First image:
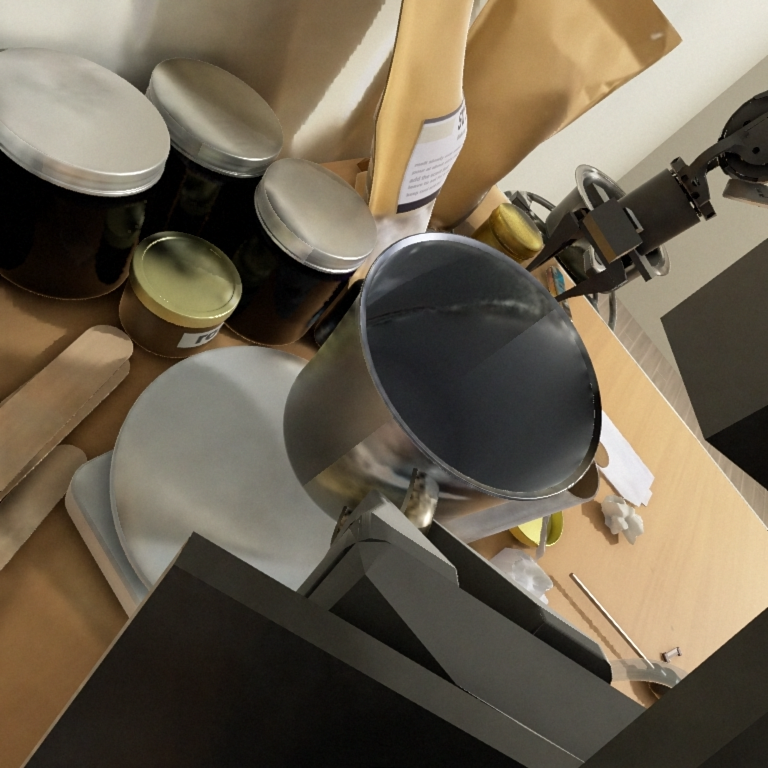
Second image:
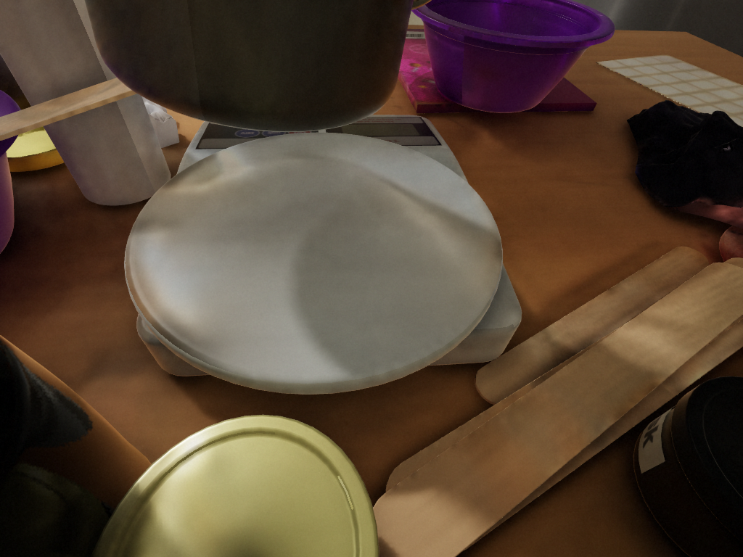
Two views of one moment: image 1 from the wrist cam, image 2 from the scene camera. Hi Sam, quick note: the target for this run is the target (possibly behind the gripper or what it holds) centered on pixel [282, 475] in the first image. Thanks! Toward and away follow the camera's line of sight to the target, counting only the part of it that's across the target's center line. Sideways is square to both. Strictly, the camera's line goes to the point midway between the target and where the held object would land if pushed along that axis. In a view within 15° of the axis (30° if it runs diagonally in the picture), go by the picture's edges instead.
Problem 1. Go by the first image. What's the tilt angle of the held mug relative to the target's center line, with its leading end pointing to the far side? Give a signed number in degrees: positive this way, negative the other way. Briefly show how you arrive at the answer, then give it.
If it were straight, the held mug would be seen about 42° from end-on
It's seen about 34° from end-on
Its tail end leans 42 - 34 = 8° to the near side, so its leading end points to the far side
Final answer: 8
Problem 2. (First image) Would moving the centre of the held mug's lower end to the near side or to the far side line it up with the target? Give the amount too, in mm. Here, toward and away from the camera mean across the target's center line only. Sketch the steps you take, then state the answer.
The first image: leading end at (375, 438), target at (282, 475)
The second image: leading end at (261, 70), target at (322, 217)
Let g be the gap along the axis, d the offset away from the first image's camera, and s the offset downward in the first image
s ≈ 12.8 mm
In the first image it looks 43.1 mm out along the axis: 0.52 g + 0.86 d - 0.04 s = 43.1
In the second image it looks 50.5 mm out along the axis: 0.78 g - 0.01 d + 0.62 s = 50.5
Solving: g = 54.8 mm, d = 17.6 mm
Final answer: 17.6 mm to the near side
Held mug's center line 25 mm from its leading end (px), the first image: (402, 419)
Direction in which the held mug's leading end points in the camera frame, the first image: [-0.47, 0.42, 0.78]
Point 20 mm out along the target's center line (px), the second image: (320, 176)
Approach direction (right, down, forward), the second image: [-0.06, 0.68, 0.74]
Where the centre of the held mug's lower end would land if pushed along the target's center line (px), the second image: (280, 200)
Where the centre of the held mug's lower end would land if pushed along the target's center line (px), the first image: (320, 477)
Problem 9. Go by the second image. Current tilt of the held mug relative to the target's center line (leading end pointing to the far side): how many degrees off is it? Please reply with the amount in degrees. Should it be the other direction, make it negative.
1
